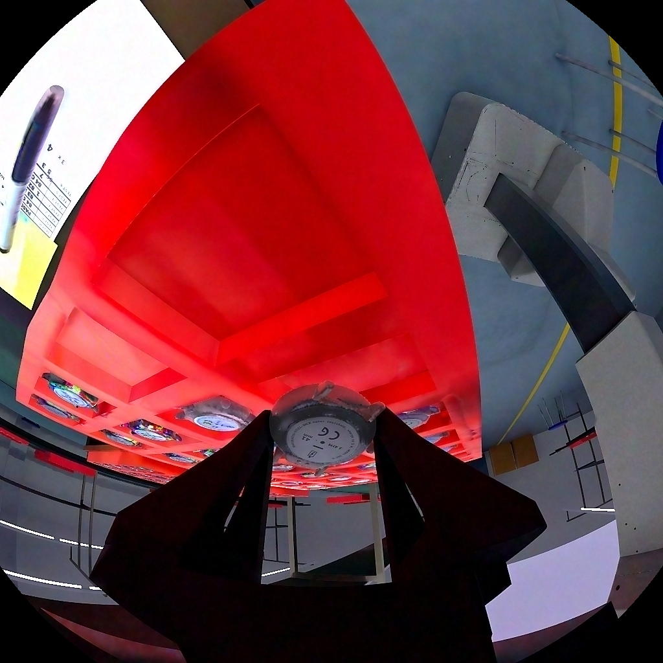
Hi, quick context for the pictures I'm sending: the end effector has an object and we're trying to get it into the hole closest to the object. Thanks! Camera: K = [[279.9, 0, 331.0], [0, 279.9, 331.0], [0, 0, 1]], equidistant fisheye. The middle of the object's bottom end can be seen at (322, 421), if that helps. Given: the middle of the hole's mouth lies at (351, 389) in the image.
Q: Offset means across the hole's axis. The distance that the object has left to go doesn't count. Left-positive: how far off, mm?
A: 12.7 mm

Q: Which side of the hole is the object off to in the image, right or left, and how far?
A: Left, 12.7 mm

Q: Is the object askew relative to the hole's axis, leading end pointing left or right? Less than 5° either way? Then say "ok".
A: ok

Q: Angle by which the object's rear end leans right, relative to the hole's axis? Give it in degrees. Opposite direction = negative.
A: -1

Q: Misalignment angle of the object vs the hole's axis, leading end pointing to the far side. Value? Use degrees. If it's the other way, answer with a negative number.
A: 26

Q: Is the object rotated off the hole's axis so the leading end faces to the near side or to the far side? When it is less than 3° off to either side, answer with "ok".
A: Far side
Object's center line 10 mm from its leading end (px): (322, 439)
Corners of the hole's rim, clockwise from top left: (247, 386), (408, 331), (438, 388), (317, 421)
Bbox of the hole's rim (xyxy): [247, 331, 438, 421]
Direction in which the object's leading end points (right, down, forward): [-0.02, -0.46, 0.89]
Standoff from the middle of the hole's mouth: 0.0140 m
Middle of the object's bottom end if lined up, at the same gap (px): (354, 420)
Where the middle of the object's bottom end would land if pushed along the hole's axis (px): (321, 390)
